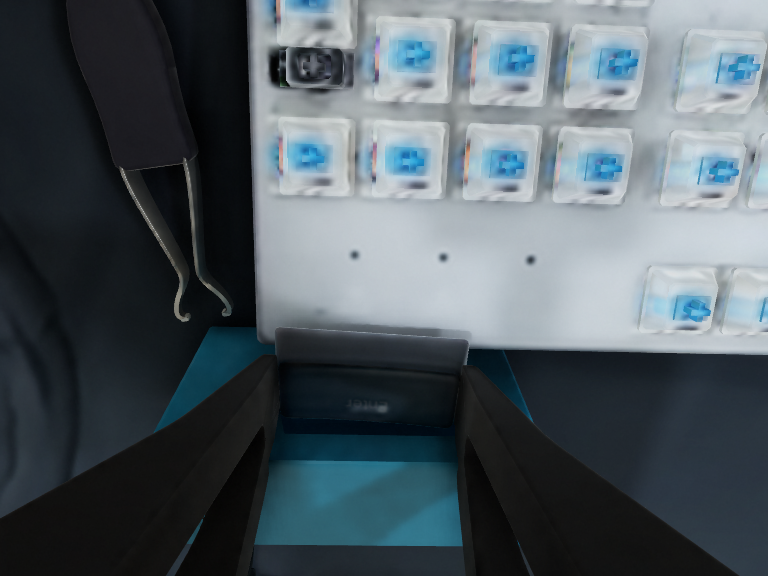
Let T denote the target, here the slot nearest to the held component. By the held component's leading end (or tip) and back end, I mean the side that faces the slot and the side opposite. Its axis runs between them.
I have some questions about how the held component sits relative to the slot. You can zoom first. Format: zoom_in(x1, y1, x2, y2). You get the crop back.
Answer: zoom_in(150, 136, 590, 576)
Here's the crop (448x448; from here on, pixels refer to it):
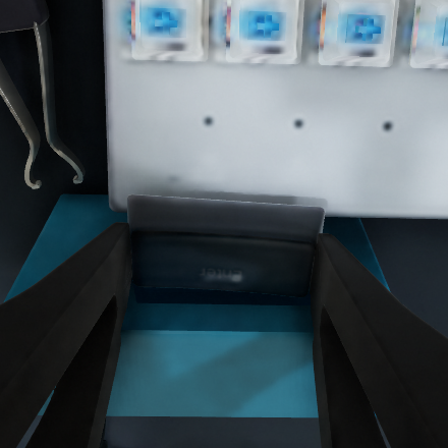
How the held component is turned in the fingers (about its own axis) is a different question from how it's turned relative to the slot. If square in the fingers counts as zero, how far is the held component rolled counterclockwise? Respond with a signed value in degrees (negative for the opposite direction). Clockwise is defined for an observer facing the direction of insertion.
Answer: -1
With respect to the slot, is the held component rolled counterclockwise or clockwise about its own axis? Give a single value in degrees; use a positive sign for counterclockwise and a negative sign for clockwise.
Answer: -3
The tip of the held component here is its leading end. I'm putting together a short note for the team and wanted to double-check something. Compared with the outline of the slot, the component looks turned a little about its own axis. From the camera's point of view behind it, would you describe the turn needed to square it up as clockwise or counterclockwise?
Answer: Counterclockwise
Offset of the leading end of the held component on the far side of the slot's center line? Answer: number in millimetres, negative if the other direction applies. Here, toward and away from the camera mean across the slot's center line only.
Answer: 0.2
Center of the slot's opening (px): (228, 287)
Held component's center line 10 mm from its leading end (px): (223, 245)
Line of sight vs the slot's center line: 51°
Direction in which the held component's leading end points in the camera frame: [-0.06, 0.89, 0.44]
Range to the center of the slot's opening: 12.5 cm
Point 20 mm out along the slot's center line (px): (231, 208)
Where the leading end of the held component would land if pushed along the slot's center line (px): (221, 286)
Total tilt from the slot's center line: 1°
